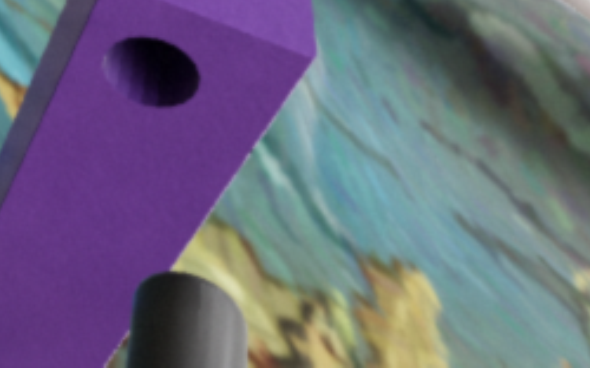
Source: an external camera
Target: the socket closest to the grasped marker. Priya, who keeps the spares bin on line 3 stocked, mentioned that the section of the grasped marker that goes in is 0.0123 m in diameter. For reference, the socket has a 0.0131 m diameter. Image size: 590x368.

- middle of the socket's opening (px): (150, 72)
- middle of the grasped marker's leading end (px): (189, 299)
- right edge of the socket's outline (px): (200, 82)
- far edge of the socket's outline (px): (148, 106)
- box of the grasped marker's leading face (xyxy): [136, 262, 245, 336]
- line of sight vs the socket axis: 42°
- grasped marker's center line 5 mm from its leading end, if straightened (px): (187, 339)
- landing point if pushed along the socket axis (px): (199, 103)
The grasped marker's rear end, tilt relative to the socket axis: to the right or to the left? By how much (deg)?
0°
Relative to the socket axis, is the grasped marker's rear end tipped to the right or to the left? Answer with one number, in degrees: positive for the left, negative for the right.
0
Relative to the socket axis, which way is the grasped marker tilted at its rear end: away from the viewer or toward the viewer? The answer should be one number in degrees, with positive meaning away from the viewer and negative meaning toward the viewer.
-1
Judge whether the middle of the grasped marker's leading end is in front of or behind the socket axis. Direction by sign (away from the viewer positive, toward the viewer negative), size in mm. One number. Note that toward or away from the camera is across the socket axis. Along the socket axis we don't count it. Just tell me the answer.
4.0
